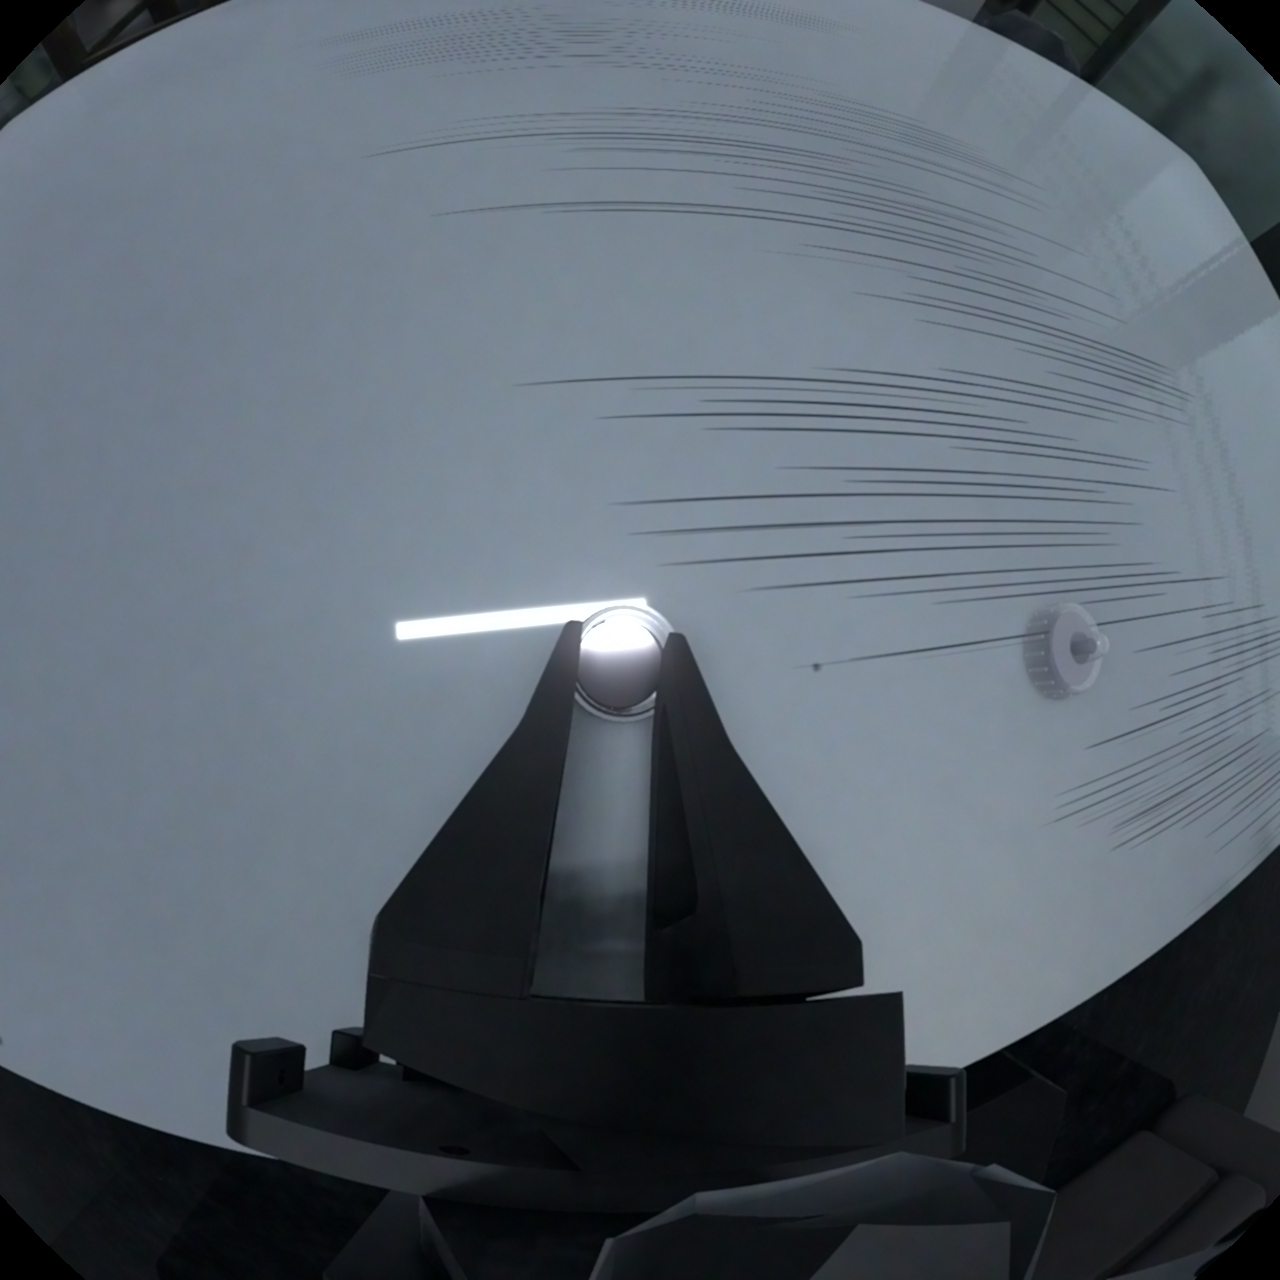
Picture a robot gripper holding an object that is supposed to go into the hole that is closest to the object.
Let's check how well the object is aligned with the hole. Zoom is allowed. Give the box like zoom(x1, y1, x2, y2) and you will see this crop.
zoom(500, 530, 720, 750)
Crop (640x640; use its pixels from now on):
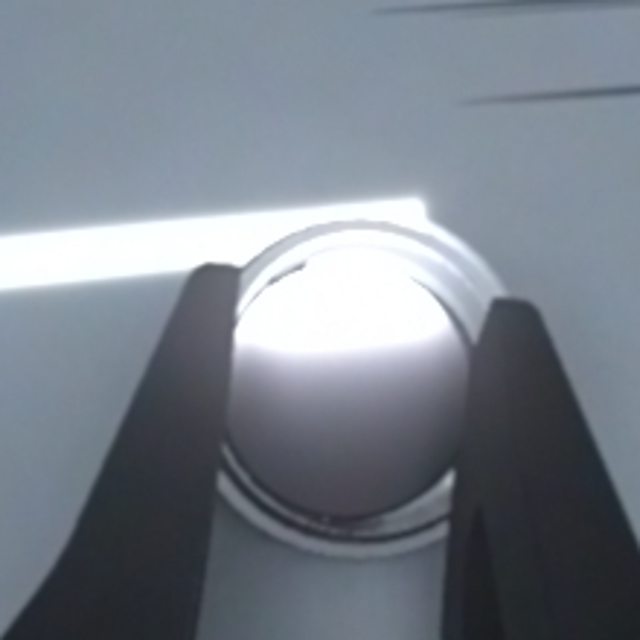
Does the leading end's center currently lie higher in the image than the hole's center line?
no
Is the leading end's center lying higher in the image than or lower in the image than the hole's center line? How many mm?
lower, 2 mm
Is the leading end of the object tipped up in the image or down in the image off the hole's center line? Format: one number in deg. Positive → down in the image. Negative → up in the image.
1
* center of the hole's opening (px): [366, 375]
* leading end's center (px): [343, 393]
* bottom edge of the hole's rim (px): [366, 515]
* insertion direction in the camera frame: [-0.12, 0.11, 0.99]
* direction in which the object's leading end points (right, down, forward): [-0.13, 0.12, 0.98]
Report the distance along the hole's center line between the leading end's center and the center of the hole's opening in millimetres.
Unclear from nearly end-on: about 0 to 14 mm. A look from the side would help.
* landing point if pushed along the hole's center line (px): [340, 395]
